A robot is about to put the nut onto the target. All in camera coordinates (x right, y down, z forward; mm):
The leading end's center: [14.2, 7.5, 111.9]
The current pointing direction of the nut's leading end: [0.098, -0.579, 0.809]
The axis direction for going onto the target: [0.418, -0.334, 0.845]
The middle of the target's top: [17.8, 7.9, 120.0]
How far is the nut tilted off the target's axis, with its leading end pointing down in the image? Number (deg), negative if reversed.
-14
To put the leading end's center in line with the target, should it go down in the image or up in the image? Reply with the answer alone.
Down
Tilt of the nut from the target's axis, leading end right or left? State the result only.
Left
